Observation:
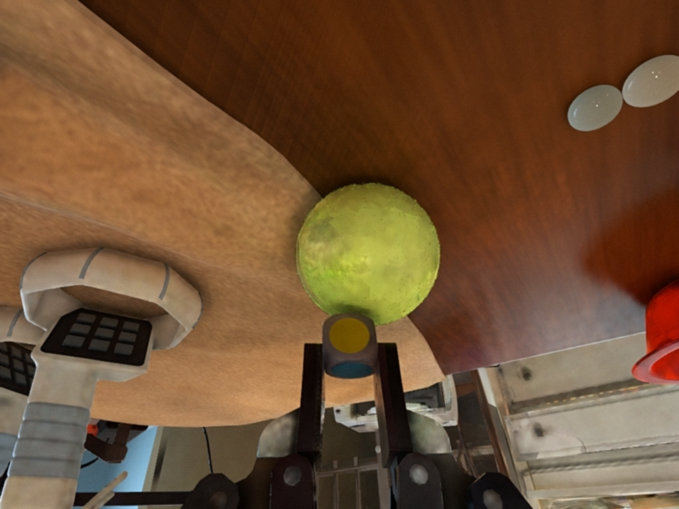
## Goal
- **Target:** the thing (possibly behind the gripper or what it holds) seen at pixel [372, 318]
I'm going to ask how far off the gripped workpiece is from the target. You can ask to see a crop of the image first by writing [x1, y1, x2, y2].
[270, 270, 400, 400]
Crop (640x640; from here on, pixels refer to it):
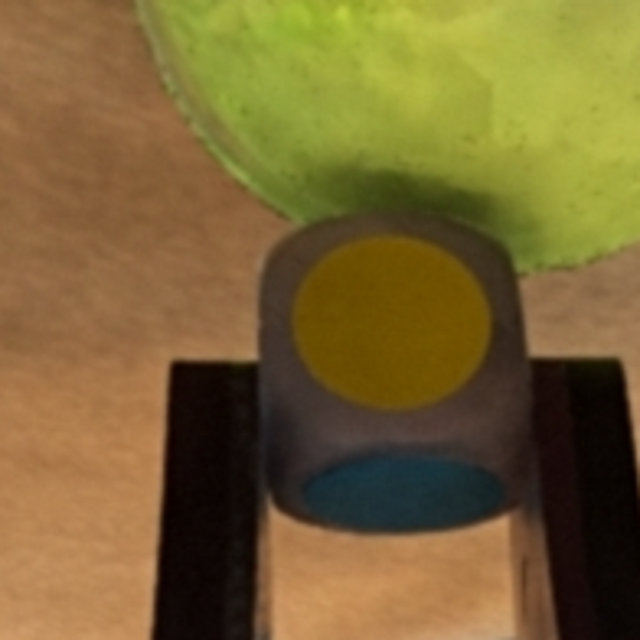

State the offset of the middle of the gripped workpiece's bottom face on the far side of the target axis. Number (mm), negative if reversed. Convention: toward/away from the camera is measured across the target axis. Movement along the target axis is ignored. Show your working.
Leading end at [385, 265], target at [503, 239]
Gap along the axis ≈ 2.7 mm
Pushed straight on, it lands at [384, 235]
Its miss has a component of 10.8 px towards the camera
Scale that way ≈ 5.43 px/mm
Offset = 10.8 / 5.43 = 2.0 mm
Answer: -2.0

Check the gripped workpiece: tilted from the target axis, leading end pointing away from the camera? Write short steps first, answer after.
If it were straight, the gripped workpiece would be seen about 64° from end-on
It's seen about 61° from end-on
Its back end leans 64 - 61 = 3° towards the camera, so its leading end points away from the camera
Answer: Yes
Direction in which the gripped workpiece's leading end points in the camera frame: [-0.02, -0.77, 0.63]
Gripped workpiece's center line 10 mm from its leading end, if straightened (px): [390, 382]
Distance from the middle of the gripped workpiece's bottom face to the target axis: 10.0 mm
